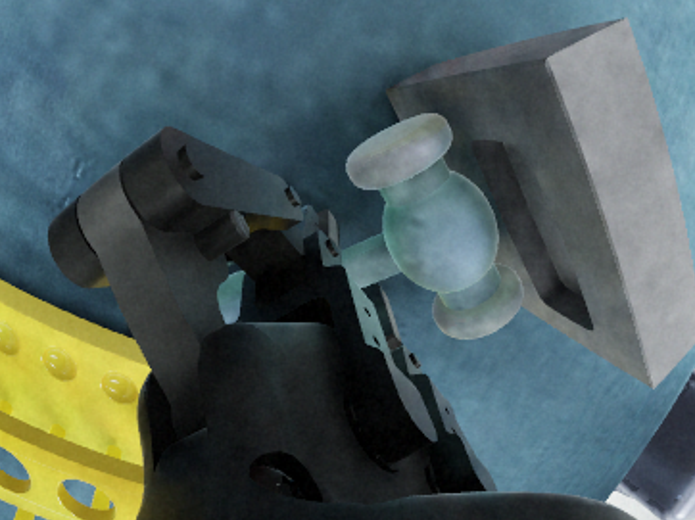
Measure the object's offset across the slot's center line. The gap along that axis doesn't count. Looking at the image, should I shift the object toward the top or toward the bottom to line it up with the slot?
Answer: Shift it toward the bottom of the image.
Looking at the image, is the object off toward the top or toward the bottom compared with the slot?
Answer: It's off toward the top of the image.
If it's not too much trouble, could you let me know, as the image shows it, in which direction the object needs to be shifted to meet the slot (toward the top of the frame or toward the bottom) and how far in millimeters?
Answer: Toward the bottom of the frame, 16.4 mm
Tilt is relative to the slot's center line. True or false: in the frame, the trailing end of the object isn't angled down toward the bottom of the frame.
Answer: True
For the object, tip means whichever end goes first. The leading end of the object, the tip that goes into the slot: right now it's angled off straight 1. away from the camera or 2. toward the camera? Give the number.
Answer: 2
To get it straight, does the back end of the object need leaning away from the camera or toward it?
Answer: Toward the camera
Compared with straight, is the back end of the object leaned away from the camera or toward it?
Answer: Away from the camera
